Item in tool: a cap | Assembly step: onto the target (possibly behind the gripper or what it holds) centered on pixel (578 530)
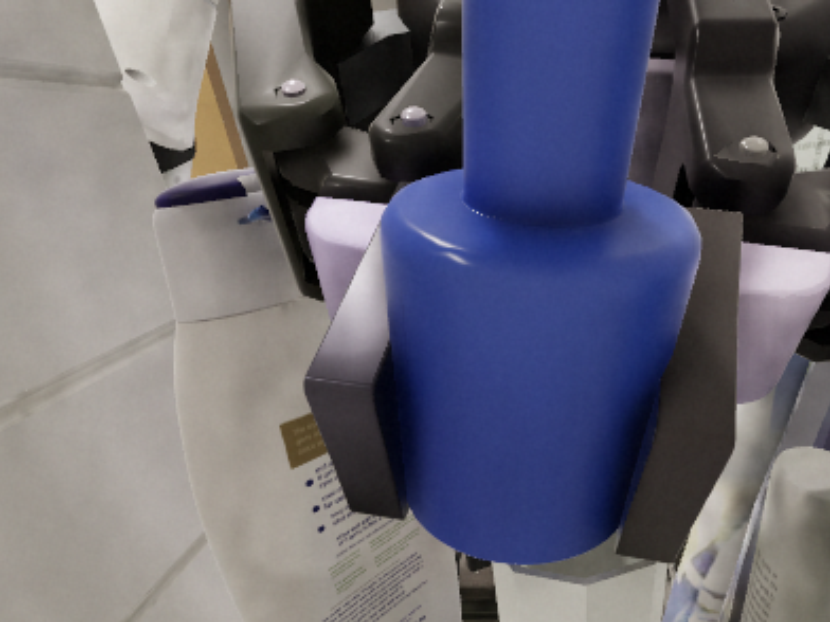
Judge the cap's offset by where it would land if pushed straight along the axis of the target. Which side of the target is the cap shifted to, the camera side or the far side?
The far side, 1.2 mm.
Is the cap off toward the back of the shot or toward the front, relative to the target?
Toward the back
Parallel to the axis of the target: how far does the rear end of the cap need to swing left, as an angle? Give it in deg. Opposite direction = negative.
9
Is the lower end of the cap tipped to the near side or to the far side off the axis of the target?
far side
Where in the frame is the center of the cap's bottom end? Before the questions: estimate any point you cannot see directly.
(517, 483)
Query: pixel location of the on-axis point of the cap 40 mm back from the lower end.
(554, 72)
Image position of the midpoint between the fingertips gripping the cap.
(505, 488)
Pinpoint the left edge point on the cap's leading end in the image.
(403, 478)
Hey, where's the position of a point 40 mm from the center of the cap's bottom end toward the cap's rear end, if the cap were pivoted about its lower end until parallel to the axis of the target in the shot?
(482, 72)
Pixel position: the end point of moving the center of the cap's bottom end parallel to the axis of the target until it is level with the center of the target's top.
(521, 529)
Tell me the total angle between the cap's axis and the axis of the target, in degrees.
14°
